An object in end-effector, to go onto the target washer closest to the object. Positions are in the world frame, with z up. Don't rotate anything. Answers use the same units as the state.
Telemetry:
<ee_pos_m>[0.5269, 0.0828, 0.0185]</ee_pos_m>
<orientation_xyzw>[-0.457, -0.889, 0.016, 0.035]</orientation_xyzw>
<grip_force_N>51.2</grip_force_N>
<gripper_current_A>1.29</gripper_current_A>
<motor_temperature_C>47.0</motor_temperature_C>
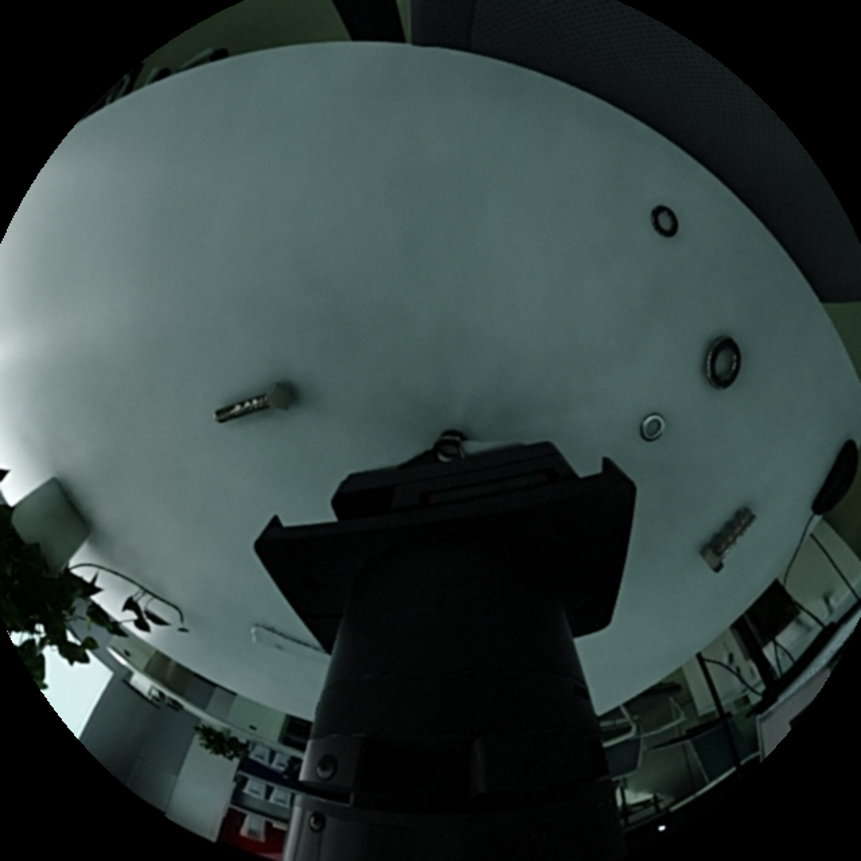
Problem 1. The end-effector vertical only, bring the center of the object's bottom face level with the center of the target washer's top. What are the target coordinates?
[0.5269, 0.0828, 0.0042]
